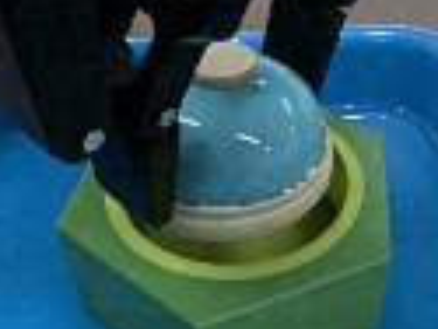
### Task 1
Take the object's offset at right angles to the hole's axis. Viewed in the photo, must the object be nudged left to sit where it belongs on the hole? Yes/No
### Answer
No
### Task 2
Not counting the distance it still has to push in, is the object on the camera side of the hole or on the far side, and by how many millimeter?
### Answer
On the far side, 3 mm.
